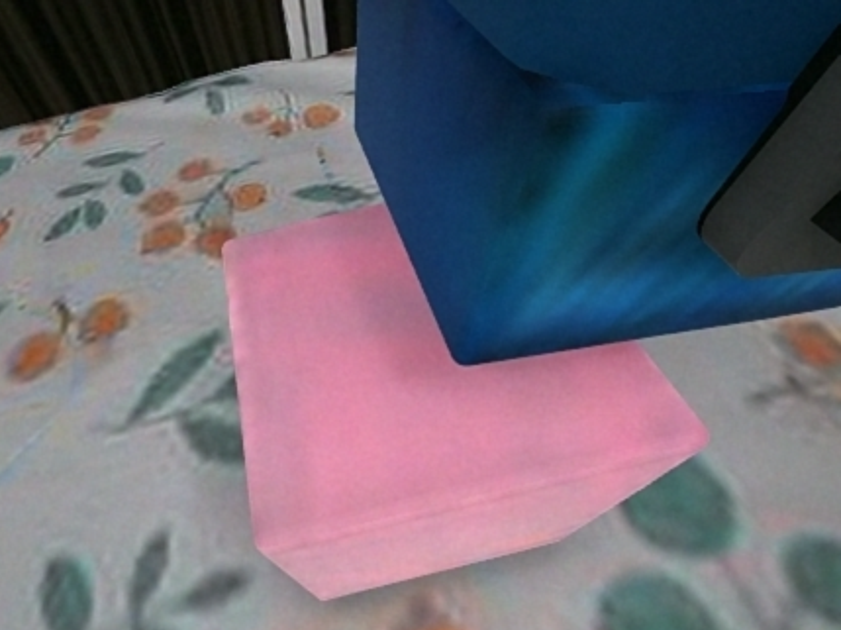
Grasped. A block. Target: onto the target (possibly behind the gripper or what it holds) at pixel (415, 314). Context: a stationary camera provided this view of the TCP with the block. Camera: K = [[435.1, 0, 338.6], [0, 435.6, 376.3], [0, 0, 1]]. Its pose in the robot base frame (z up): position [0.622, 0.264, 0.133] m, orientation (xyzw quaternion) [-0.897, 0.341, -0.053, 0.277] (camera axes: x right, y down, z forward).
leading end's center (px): [561, 204]
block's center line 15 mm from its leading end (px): [603, 114]
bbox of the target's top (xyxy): [219, 169, 720, 556]
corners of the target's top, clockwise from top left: [219, 235], [512, 169], [720, 437], [253, 556]
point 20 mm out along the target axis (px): [422, 227]
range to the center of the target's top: 8.4 cm
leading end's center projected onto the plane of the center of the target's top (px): [542, 251]
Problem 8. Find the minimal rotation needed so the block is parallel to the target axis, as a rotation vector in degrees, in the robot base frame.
[-2, -6, 0]
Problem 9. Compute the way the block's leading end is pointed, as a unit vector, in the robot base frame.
[-0.11, 0.03, -0.99]
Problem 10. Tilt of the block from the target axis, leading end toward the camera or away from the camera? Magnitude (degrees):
4.5° toward
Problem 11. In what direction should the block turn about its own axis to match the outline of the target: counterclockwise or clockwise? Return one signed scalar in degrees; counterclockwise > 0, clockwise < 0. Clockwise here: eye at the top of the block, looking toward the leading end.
+1.5
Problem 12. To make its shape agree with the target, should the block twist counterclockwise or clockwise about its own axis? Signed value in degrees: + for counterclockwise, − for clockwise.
+1.5
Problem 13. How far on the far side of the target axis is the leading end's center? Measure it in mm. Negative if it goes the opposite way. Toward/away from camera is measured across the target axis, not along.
+22.4
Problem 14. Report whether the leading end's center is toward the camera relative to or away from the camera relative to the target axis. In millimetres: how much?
22.4 mm away
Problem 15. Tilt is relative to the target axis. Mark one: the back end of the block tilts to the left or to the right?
right
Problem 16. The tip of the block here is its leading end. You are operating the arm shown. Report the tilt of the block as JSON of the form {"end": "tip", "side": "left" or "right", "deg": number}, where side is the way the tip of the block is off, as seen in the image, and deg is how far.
{"end": "tip", "side": "left", "deg": 4.6}
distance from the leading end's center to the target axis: 30.2 mm
